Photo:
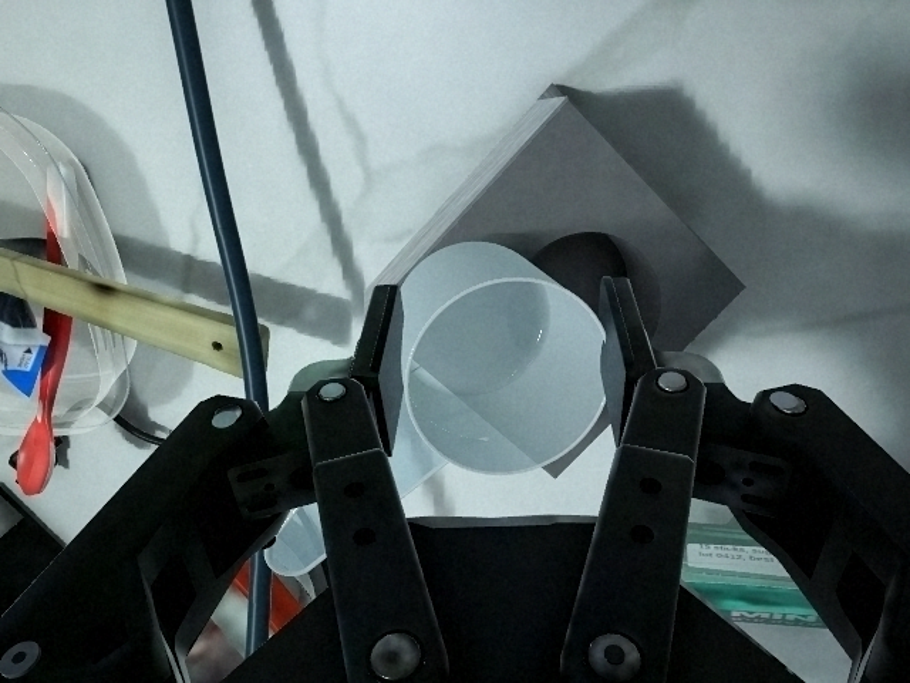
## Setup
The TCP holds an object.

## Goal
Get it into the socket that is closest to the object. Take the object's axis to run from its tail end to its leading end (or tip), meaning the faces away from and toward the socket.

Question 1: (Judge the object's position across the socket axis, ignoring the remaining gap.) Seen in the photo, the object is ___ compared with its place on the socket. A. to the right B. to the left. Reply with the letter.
B
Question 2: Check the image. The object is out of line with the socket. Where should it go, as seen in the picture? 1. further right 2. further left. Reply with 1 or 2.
1
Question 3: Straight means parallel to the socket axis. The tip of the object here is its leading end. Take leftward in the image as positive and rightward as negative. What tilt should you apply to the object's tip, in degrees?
-2°
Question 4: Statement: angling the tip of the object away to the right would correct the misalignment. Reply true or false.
true
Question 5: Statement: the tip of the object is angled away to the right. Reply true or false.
false
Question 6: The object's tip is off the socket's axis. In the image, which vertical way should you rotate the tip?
Down
